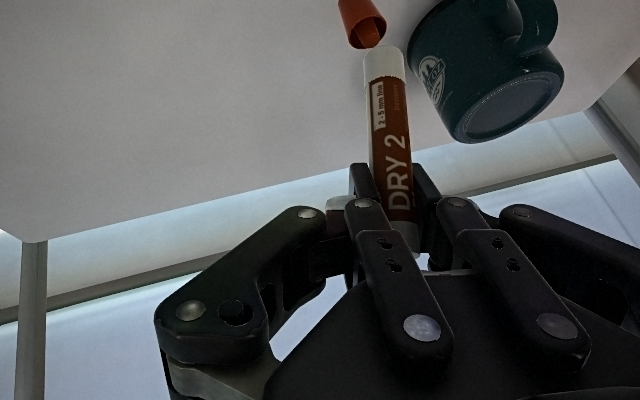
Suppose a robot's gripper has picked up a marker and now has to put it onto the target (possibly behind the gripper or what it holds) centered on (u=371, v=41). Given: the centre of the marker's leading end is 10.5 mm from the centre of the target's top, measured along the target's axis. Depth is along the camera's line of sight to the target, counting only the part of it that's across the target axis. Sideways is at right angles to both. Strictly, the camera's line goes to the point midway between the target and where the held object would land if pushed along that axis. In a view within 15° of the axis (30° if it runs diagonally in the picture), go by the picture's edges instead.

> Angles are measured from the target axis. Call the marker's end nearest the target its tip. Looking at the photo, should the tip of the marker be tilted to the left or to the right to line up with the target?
To the left.
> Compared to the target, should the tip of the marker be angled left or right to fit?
Left.
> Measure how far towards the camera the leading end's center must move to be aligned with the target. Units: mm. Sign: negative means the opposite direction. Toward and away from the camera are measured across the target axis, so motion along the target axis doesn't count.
1.8
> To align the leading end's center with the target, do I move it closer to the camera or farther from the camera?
Closer
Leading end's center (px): [383, 58]
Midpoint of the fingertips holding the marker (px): [382, 184]
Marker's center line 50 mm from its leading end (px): [390, 157]
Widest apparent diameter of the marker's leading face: 40 px
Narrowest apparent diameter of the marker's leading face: 27 px
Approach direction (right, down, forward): [-0.28, -0.86, 0.43]
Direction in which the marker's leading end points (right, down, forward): [0.00, -0.93, 0.38]
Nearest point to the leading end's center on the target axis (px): [379, 57]
